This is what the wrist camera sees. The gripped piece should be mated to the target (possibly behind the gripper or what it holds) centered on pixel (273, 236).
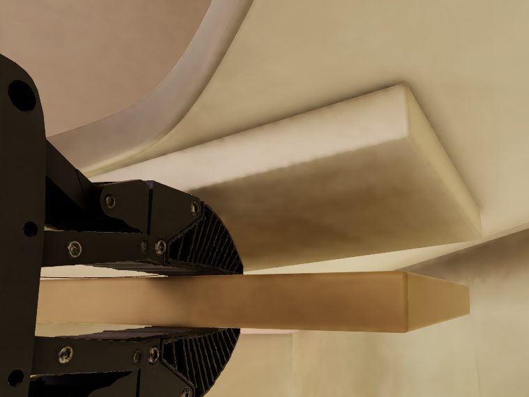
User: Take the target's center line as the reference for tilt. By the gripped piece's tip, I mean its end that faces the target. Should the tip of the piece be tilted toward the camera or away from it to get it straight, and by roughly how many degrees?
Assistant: Away from the camera, 7.3°
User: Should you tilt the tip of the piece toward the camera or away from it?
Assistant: away
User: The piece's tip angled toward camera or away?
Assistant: toward
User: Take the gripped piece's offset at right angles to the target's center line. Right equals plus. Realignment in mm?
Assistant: 8 mm
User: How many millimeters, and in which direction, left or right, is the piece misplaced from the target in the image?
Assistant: 8 mm, left
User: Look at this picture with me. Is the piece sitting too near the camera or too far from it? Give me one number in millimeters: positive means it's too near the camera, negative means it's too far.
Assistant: +9 mm
